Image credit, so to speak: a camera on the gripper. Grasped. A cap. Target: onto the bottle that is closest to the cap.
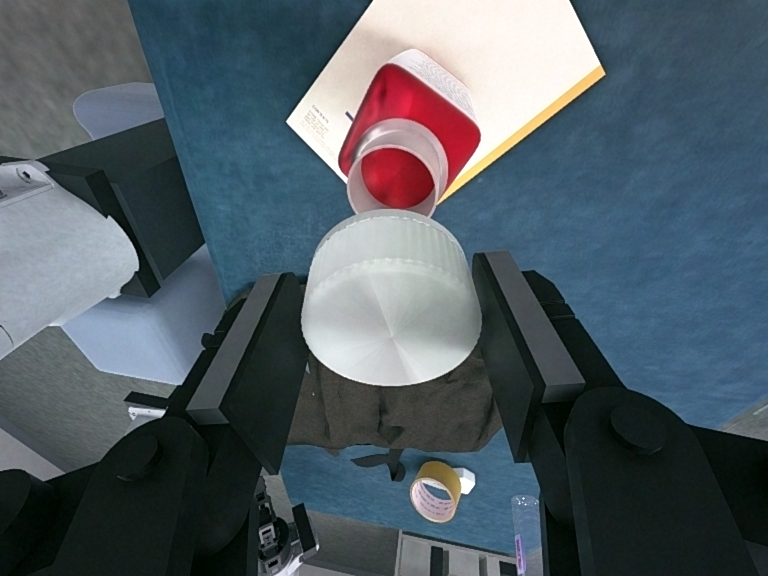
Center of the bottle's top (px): [391, 193]
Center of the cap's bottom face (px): [389, 279]
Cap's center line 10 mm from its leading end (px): [390, 305]
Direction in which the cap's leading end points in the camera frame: [0.00, -0.64, 0.77]
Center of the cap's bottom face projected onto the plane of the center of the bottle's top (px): [408, 203]
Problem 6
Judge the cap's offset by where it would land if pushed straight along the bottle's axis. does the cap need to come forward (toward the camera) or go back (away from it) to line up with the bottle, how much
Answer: forward, 1.9 mm
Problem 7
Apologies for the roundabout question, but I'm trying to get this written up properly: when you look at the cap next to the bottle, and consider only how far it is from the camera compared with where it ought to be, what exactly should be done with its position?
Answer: Move it closer to the camera
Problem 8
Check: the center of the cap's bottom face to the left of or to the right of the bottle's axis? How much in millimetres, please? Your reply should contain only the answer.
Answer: 7.1 mm right
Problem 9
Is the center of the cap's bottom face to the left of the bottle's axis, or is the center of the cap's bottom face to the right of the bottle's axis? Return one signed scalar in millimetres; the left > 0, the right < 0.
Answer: -7.1
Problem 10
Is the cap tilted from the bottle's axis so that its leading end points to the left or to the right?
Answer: Left
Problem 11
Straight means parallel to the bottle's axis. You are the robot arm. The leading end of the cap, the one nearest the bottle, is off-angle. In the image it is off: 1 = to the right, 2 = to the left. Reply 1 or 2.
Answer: 2
